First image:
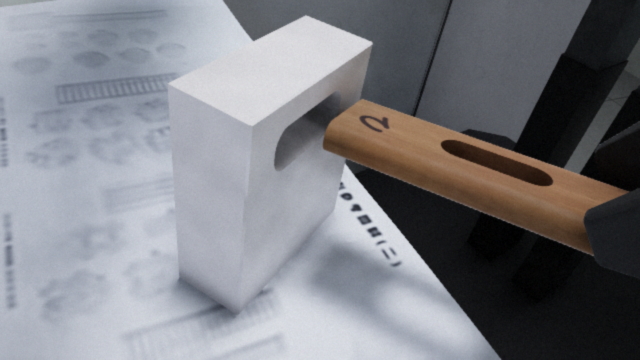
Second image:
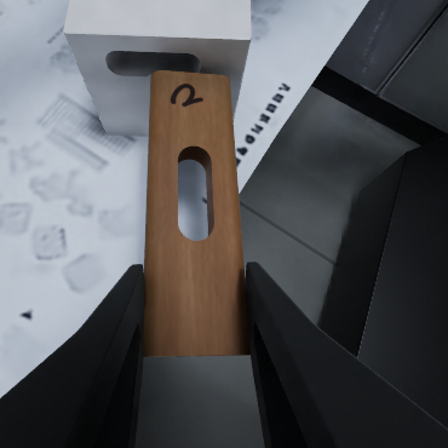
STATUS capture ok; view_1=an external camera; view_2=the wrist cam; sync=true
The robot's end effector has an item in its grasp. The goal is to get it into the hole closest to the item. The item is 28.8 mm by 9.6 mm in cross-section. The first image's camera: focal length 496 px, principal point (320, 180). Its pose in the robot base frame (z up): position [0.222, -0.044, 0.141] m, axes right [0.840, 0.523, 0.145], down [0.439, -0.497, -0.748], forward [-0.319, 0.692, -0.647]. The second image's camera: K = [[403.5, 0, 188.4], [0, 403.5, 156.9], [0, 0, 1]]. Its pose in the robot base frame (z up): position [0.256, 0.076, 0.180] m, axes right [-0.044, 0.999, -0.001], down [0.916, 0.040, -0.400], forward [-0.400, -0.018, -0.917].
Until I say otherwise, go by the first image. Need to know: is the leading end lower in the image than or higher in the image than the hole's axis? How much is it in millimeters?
Higher, 6.0 mm
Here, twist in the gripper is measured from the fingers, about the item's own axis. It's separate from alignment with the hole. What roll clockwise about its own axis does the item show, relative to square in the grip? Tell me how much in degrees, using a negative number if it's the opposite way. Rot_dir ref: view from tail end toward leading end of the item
9
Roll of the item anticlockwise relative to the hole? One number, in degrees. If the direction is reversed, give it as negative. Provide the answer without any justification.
-8
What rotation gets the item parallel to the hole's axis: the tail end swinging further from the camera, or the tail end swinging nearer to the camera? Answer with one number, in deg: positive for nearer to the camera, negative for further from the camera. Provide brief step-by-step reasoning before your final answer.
If it were straight, the item would be seen about 71° from end-on
It's seen about 72° from end-on
Its tail end leans 72 - 71 = 1° further from the camera, so its leading end points nearer to the camera
So: 1
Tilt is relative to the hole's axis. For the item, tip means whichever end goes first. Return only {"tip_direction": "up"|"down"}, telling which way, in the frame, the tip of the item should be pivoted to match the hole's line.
{"tip_direction": "up"}
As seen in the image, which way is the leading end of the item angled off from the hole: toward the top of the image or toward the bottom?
bottom
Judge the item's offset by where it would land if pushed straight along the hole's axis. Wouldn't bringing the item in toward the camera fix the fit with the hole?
Yes
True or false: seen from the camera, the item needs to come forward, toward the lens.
True
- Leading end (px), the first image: (344, 123)
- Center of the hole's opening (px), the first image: (309, 129)
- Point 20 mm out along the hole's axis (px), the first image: (371, 159)
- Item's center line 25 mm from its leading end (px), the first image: (422, 152)
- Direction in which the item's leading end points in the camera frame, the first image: [-0.88, -0.37, 0.31]
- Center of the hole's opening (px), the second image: (153, 65)
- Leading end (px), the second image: (190, 81)
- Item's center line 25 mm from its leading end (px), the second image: (191, 141)
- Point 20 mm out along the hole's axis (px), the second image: (148, 113)
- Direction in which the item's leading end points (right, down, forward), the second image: [-0.02, -0.89, 0.45]
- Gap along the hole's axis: 4.4 mm
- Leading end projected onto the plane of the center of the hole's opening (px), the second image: (191, 70)
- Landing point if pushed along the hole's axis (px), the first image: (332, 117)
